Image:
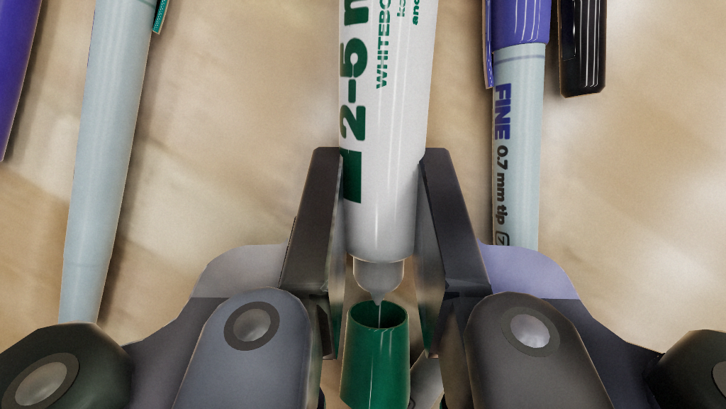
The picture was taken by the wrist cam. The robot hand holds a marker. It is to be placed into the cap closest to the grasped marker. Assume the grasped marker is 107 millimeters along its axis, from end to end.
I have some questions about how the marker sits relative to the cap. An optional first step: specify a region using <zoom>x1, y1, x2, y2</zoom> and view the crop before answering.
<zoom>280, 130, 520, 370</zoom>
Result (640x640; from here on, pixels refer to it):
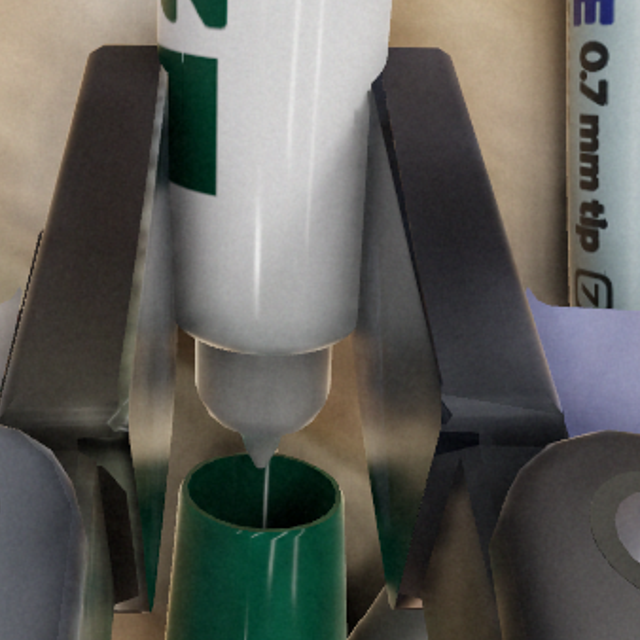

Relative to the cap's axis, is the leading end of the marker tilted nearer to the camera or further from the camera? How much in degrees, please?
Further, 8°

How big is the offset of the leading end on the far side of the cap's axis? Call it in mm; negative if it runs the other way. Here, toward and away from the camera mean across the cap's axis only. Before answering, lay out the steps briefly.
Leading end at [260, 464], cap at [261, 489]
Gap along the axis ≈ 3.7 mm
Pushed straight in, it lands at [258, 501]
Its miss has a component of 12.5 px nearer to the camera
Scale that way ≈ 5.48 px/mm
Offset = 12.5 / 5.48 = 2.3 mm
=> -2.3

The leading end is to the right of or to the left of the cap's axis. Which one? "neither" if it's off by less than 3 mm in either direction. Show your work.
Leading end at [260, 464], cap at [261, 489]
Gap along the axis ≈ 3.7 mm
Pushed straight in, it lands at [258, 501]
Its miss has a component of 3.0 px to the left
Scale that way ≈ 10.75 px/mm
Offset = 3.0 / 10.75 = 0.3 mm
=> neither

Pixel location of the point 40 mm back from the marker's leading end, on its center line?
[280, 21]

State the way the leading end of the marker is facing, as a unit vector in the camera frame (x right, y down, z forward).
[-0.03, 0.94, 0.33]

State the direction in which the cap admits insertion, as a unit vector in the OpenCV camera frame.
[-0.04, 0.98, 0.19]

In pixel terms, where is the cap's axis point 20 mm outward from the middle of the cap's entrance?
[272, 285]

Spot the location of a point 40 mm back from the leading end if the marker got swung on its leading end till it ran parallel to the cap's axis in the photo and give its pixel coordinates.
[283, 17]
